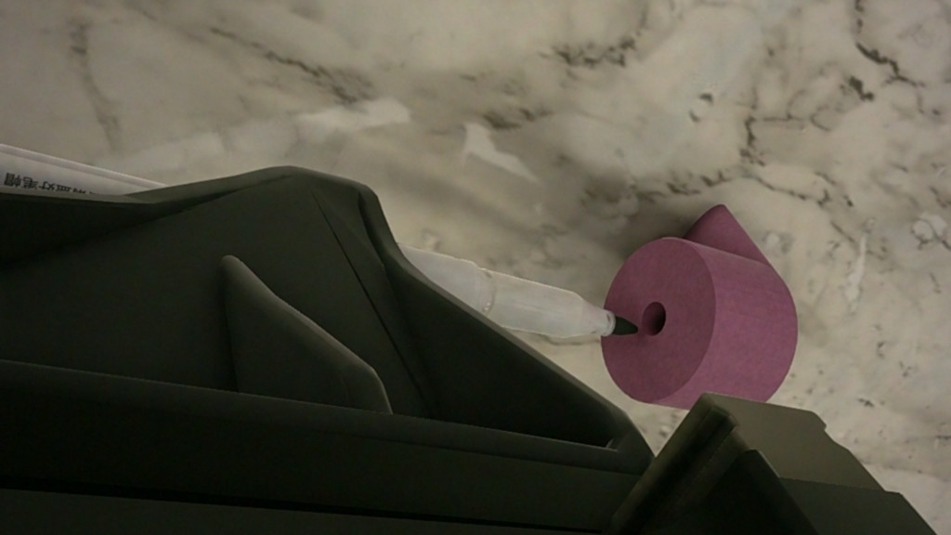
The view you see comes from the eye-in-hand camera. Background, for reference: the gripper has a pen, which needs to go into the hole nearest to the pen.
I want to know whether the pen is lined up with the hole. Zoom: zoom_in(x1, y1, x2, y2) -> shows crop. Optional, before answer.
zoom_in(530, 240, 710, 420)
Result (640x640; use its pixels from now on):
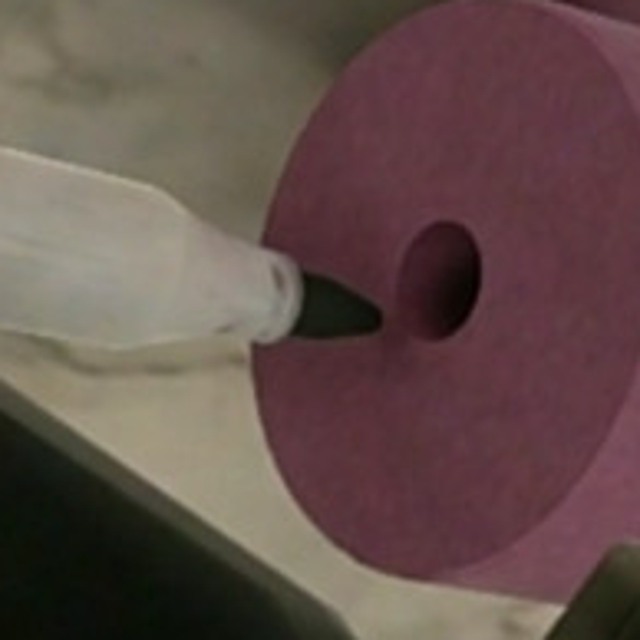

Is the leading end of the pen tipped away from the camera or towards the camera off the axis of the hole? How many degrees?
0°

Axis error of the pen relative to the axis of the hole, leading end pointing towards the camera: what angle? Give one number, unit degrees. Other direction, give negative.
0

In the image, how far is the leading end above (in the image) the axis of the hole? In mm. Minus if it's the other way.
-2.6

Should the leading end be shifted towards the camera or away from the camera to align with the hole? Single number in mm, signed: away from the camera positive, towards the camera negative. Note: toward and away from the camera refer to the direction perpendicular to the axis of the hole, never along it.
-3.2
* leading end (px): [379, 321]
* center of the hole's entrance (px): [438, 281]
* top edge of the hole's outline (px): [451, 220]
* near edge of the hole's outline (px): [480, 290]
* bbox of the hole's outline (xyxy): [395, 219, 482, 342]

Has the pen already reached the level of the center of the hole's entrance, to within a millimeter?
yes
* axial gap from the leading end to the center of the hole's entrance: 0.5 mm
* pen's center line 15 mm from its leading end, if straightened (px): [145, 270]
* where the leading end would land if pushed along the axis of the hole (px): [385, 322]
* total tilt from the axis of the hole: 0°
